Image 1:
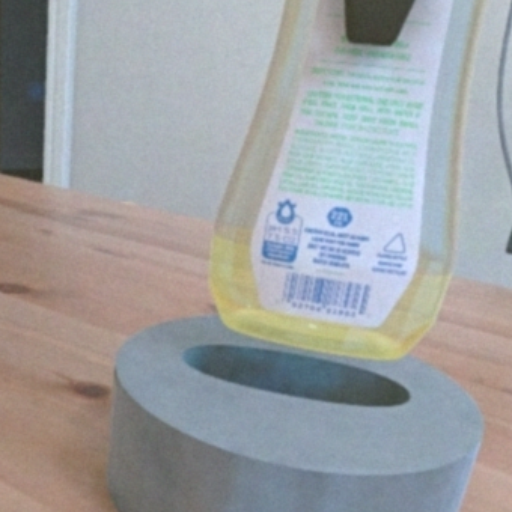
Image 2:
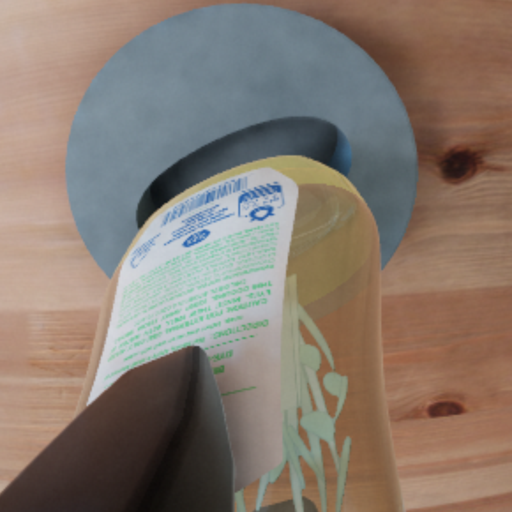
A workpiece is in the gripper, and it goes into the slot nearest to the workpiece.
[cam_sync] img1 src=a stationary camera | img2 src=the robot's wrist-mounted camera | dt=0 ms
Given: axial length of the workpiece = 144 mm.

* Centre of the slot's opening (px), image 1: [293, 373]
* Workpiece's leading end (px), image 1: [311, 333]
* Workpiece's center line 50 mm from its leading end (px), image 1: [342, 185]
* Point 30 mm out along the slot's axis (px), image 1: [308, 289]
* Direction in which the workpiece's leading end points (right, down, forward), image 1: [-0.12, 0.93, 0.35]
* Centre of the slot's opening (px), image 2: [241, 189]
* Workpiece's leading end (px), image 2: [237, 224]
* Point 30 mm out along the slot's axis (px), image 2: [240, 227]
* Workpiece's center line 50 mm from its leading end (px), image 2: [231, 319]
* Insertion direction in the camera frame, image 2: [0.03, -0.49, 0.87]
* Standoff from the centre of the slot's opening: 13.6 mm
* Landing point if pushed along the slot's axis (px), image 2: [238, 207]
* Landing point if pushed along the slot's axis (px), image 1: [304, 369]
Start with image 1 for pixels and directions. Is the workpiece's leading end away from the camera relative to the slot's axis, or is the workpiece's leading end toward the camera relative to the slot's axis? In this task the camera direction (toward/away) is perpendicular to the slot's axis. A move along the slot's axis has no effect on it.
Away
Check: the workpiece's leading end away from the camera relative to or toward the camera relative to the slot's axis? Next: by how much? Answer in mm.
Away, 5.7 mm
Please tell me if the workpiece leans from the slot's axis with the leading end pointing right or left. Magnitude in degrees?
Left, 1°
